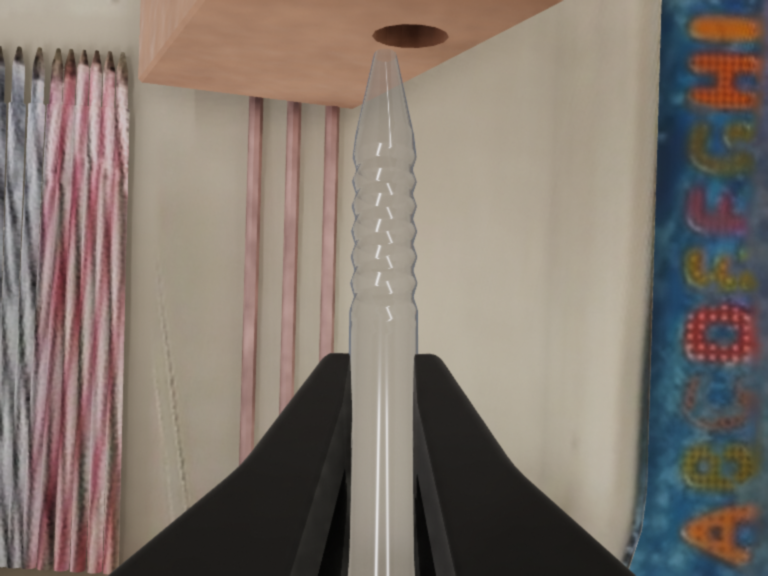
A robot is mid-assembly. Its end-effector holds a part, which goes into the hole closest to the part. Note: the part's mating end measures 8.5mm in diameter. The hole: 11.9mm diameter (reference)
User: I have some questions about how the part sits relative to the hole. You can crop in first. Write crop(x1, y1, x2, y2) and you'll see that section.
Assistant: crop(230, 0, 480, 250)
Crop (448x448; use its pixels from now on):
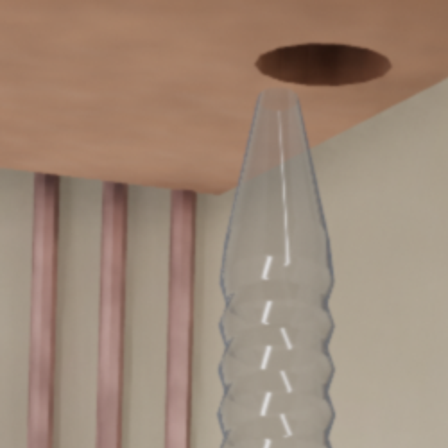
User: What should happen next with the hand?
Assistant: Swing the part's rear end 18 deg further from the camera, pivoting on its leading end. Move the part 3.9 mm to the right and 1.6 mm nearer to the camera. Then slide it straight in.
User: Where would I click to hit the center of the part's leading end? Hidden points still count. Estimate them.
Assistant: (277, 99)
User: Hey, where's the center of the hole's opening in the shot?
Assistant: (323, 65)
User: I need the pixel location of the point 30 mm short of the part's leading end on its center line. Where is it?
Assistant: (276, 414)
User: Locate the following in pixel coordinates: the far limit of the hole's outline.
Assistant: (322, 86)
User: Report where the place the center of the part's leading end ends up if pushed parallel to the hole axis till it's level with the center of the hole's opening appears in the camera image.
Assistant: (278, 70)
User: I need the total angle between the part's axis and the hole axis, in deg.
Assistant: 18 deg
